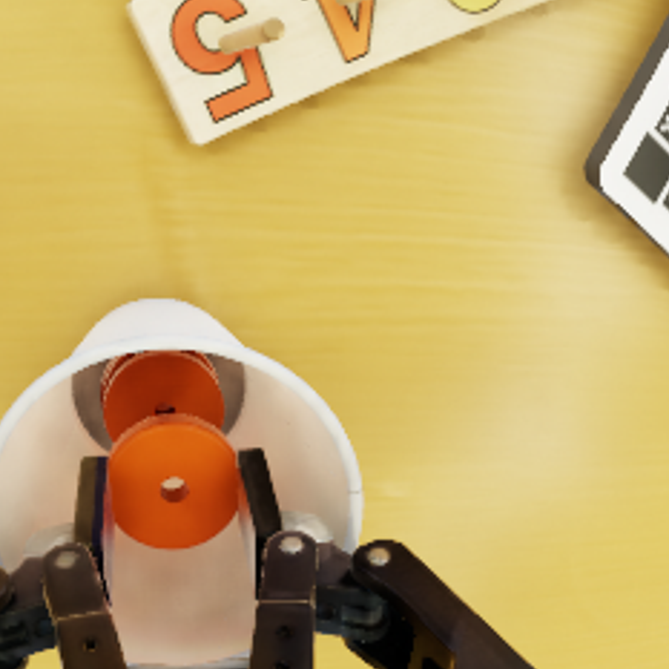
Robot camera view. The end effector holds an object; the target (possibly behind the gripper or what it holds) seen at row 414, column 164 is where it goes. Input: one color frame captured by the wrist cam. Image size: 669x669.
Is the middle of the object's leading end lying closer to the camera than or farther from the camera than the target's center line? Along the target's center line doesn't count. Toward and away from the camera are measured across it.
Farther
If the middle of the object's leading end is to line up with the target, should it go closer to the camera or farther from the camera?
Closer
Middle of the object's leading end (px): [172, 476]
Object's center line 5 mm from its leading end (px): [173, 484]
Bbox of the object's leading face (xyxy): [103, 412, 239, 536]
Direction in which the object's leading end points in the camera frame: [-0.13, -0.31, 0.94]
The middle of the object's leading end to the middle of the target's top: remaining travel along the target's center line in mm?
Hard to tell at this size: roughly 23 to 48 mm. A closer look would help.
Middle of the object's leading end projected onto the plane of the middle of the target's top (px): [167, 435]
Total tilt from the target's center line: 1 degree
